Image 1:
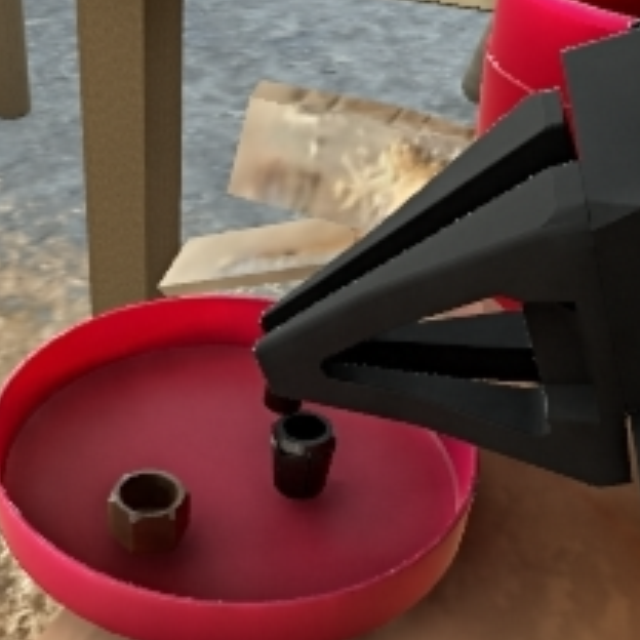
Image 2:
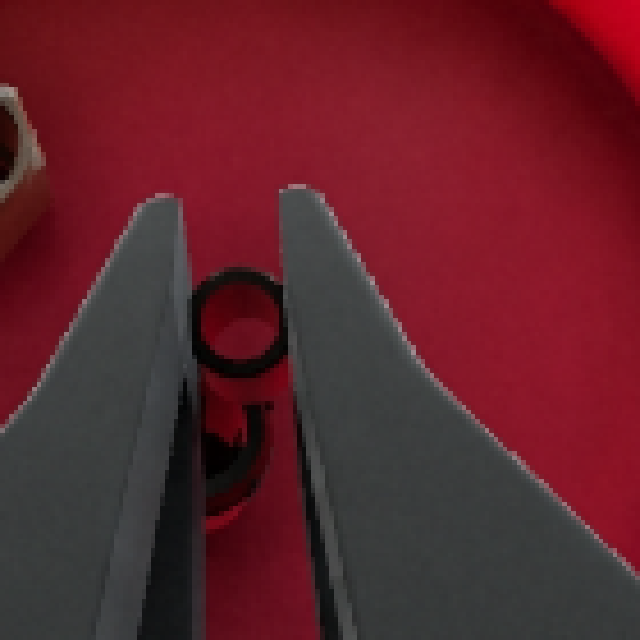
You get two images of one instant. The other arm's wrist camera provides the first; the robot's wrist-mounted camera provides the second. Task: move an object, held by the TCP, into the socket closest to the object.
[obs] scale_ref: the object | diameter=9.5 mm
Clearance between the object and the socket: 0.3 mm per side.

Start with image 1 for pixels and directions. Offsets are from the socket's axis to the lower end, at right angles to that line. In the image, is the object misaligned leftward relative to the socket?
Yes

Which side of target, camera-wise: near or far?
Far.

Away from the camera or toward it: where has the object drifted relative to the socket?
Away from it
